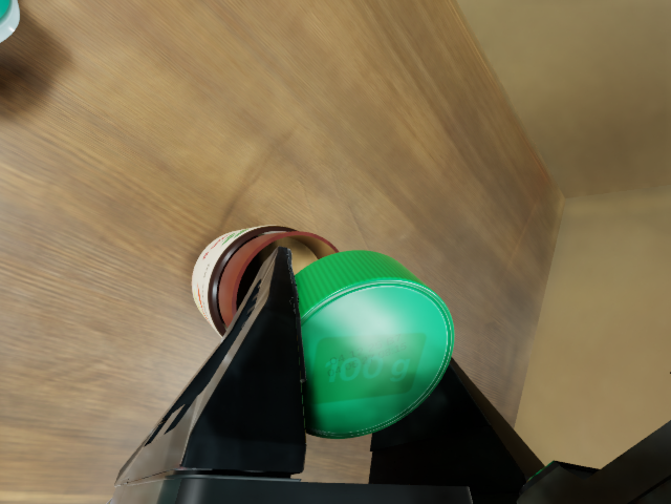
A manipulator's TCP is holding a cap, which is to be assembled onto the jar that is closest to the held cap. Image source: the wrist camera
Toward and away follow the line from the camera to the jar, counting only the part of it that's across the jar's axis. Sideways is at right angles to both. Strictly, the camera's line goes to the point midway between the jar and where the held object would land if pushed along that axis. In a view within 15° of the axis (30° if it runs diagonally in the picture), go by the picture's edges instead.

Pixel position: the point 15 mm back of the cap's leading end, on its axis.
(361, 349)
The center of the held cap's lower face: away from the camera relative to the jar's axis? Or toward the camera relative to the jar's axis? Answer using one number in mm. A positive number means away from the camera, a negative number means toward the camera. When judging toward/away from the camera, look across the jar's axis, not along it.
+15.9
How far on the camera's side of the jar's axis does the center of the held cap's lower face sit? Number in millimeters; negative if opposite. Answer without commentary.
-15.9
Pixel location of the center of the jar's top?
(300, 298)
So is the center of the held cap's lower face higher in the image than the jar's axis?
no
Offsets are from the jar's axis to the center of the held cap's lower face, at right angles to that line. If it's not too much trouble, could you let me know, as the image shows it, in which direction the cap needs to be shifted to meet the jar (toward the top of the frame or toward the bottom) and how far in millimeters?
Toward the top of the frame, 4.2 mm
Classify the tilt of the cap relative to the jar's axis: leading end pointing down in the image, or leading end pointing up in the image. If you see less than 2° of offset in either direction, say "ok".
up
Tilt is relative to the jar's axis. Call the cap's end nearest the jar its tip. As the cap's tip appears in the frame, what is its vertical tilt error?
Tip tilted up
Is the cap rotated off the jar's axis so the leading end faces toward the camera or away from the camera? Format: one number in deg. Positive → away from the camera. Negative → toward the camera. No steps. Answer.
+9
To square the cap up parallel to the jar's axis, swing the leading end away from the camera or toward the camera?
toward
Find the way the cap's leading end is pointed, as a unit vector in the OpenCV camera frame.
[-0.28, -0.35, 0.90]
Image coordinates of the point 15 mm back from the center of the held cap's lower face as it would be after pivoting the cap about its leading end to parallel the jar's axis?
(372, 335)
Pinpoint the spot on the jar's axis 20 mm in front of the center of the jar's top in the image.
(324, 306)
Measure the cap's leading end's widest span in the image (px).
164
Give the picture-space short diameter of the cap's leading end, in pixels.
130
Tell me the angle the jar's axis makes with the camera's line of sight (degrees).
30
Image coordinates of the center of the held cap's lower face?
(348, 326)
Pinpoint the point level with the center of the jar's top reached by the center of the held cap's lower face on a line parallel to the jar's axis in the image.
(324, 316)
